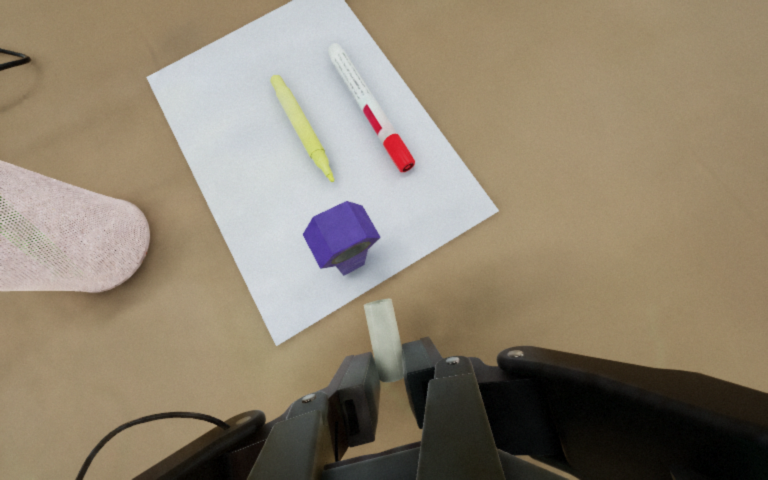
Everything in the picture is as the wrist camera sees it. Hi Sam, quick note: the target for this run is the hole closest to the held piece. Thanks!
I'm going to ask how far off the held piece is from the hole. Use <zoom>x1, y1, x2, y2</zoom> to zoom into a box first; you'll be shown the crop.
<zoom>270, 160, 510, 400</zoom>
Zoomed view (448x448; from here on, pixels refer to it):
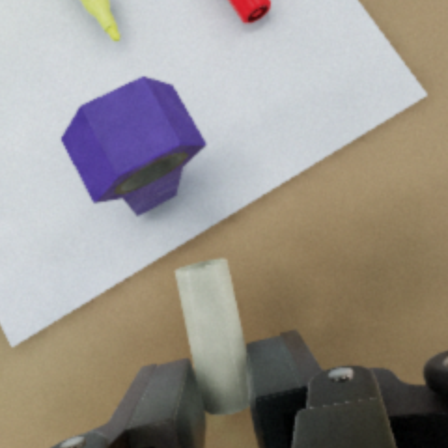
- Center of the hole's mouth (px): (152, 173)
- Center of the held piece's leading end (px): (200, 264)
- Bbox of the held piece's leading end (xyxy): [174, 258, 226, 271]
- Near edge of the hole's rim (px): (148, 166)
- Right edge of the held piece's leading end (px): (226, 258)
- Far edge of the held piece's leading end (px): (200, 262)
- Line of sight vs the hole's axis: 78°
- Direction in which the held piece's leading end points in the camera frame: [-0.21, -0.97, 0.12]
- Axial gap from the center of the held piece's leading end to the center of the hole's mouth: 31 mm
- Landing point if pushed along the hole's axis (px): (150, 172)
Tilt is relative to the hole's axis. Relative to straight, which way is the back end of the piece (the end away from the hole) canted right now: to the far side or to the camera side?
Far side
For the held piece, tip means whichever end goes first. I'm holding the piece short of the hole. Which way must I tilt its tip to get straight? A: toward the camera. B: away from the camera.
B
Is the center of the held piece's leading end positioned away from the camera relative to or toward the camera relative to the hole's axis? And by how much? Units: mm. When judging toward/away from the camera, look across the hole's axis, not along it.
Hard to tell from this view: probably between 8 mm toward and 4 mm away. A closer look or another angle would help.
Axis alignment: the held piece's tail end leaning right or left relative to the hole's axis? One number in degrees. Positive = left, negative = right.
17
